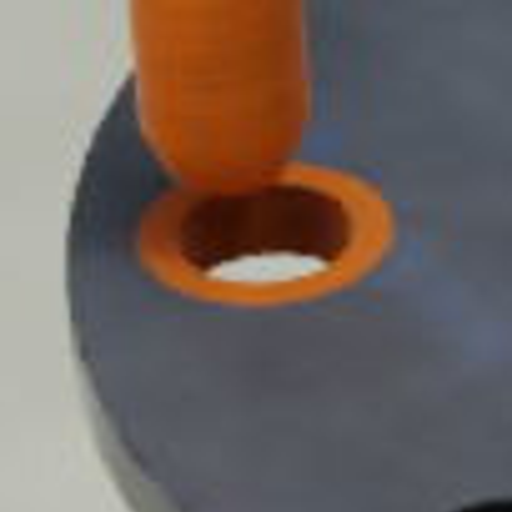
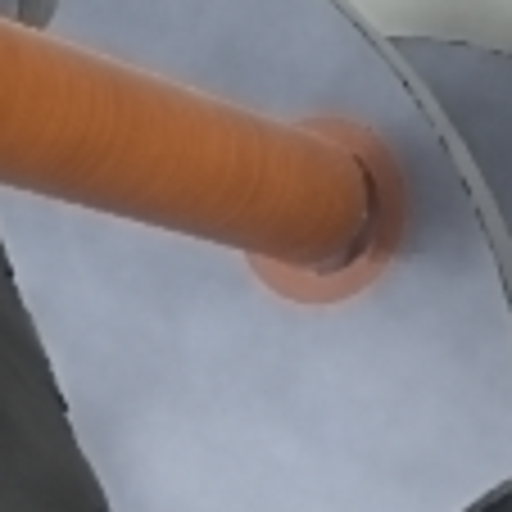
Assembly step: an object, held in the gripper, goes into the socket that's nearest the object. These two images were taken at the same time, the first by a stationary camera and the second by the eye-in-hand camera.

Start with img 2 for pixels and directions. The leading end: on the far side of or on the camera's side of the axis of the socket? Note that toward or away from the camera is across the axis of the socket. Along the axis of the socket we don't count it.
camera's side
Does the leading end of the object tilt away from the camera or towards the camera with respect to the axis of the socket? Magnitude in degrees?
0°
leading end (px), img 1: (229, 163)
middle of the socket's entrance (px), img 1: (265, 233)
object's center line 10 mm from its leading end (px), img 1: (218, 41)
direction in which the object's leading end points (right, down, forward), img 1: [0.05, 0.78, 0.63]
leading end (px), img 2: (324, 205)
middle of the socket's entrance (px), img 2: (319, 209)
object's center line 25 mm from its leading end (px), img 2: (199, 165)
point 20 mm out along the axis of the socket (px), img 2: (221, 181)
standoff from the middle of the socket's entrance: 5 mm
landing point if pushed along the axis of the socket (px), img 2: (346, 212)
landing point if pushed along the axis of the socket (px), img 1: (234, 219)
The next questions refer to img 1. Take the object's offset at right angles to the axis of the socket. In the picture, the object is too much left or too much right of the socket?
Too much left
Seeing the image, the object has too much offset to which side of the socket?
The left
